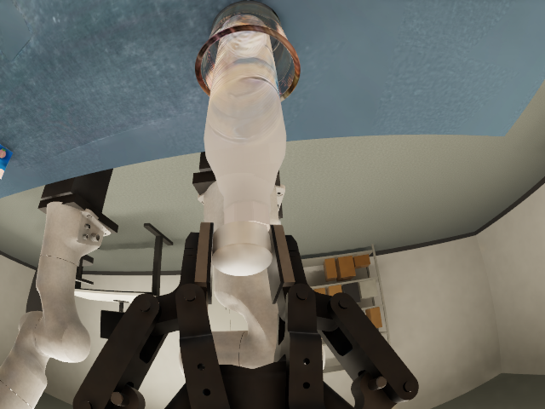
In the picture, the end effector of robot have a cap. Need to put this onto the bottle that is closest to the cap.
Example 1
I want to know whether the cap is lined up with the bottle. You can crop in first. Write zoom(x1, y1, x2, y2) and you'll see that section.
zoom(200, 190, 320, 310)
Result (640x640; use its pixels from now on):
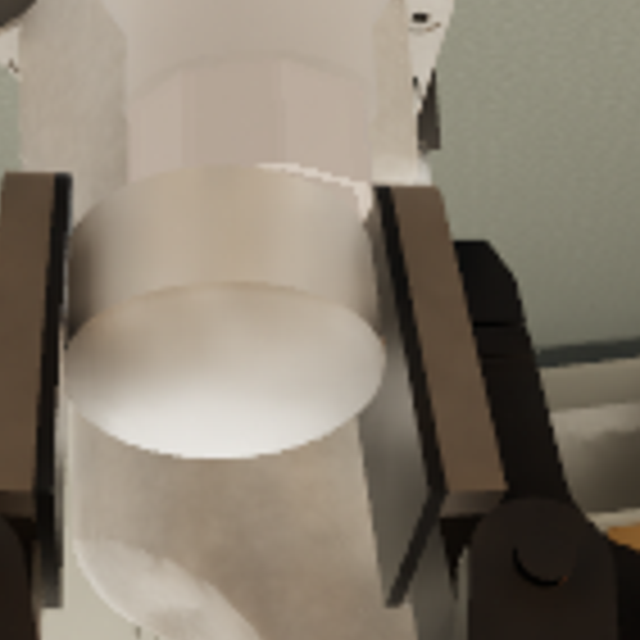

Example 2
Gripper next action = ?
Swing the cap's tail end 17 degrees further from the camera, pivoting on its leading end. Move the cap 3.9 mm to the right and 2.2 mm nearer to the camera. Then push it straight on.

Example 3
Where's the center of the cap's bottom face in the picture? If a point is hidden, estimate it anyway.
[218, 265]

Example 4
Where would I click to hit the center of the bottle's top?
[255, 214]

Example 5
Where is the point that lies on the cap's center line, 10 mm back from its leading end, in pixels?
[222, 350]

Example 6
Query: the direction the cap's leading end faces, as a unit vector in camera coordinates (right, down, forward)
[-0.11, -0.71, 0.70]

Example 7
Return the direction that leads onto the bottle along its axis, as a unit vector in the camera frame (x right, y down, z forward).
[-0.08, -0.88, 0.46]

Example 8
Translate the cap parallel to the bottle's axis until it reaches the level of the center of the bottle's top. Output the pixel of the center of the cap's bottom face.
[217, 224]

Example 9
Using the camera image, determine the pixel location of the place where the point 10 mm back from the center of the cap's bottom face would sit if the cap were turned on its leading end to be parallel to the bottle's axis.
[222, 363]
